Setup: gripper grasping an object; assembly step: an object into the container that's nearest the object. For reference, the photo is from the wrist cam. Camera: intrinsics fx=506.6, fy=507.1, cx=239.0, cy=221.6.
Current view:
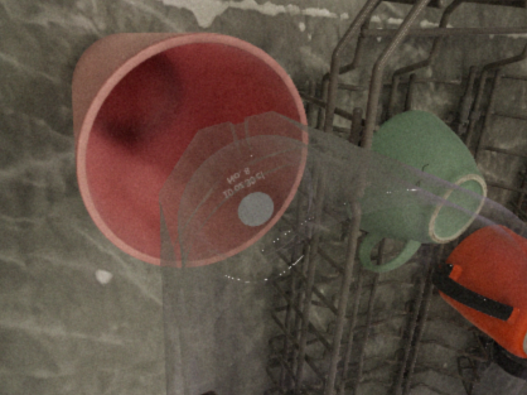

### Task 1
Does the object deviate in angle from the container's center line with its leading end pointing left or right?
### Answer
Right
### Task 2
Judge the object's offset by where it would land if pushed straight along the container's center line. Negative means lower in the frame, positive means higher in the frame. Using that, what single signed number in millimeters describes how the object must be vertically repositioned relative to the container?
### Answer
+11.5 mm
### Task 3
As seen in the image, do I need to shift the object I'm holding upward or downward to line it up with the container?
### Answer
upward
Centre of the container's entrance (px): (203, 162)
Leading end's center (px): (250, 202)
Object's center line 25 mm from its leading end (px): (273, 234)
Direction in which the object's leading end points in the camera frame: [-0.26, -0.43, 0.86]
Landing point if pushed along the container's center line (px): (234, 186)
